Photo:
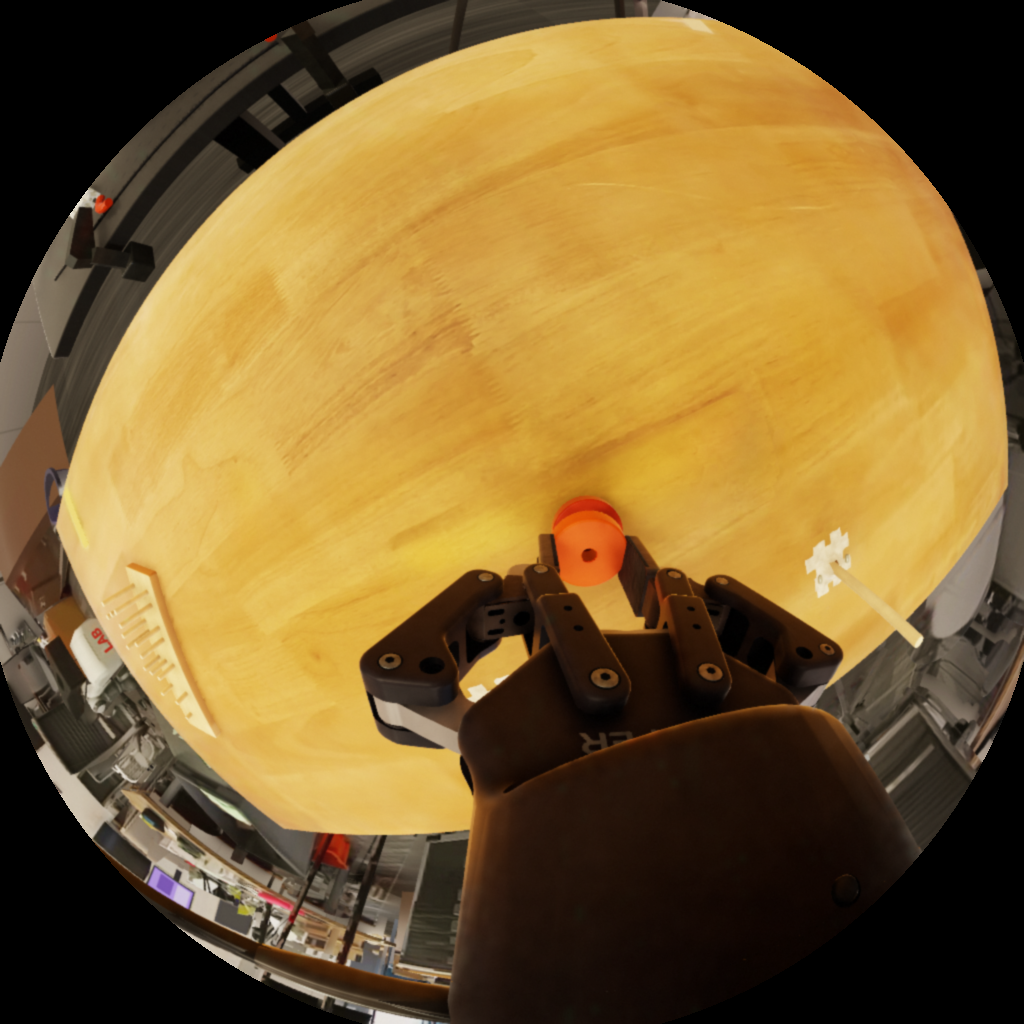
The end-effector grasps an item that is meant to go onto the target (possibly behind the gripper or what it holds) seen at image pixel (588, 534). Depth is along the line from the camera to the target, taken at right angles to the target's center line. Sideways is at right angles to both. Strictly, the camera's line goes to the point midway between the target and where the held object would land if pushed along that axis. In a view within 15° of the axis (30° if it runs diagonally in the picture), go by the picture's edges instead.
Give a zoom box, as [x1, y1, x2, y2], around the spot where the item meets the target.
[500, 490, 640, 630]
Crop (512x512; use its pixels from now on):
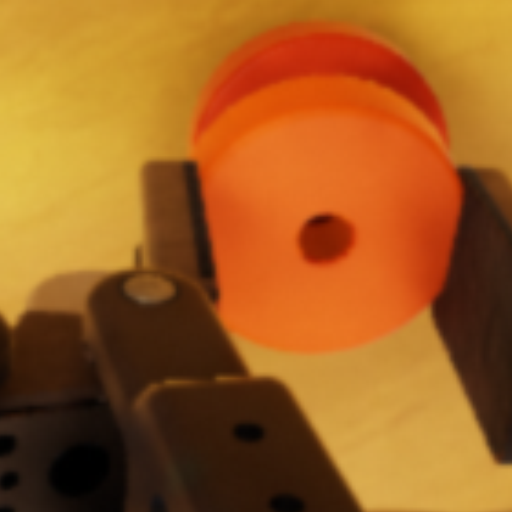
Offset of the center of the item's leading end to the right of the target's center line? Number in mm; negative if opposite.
-3
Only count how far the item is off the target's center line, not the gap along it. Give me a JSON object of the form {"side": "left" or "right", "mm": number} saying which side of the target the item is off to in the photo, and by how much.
{"side": "left", "mm": 3}
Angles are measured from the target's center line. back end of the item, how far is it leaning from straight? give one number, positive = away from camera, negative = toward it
+8°
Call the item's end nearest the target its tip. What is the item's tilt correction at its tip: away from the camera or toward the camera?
The tip needs 8° away from the camera.
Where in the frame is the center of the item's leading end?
(315, 200)
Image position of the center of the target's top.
(322, 163)
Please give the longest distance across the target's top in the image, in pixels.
264 px
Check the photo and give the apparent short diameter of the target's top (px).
245 px
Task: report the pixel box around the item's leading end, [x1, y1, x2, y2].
[176, 73, 451, 314]
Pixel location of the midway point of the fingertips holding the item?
(316, 229)
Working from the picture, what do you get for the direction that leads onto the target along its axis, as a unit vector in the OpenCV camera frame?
[0.05, -0.27, 0.96]
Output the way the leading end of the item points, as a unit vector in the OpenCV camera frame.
[0.05, -0.42, 0.91]
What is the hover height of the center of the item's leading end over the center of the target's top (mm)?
11 mm
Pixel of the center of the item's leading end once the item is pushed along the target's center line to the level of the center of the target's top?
(304, 171)
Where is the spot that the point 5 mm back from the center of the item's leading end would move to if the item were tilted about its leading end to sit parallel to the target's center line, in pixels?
(321, 214)
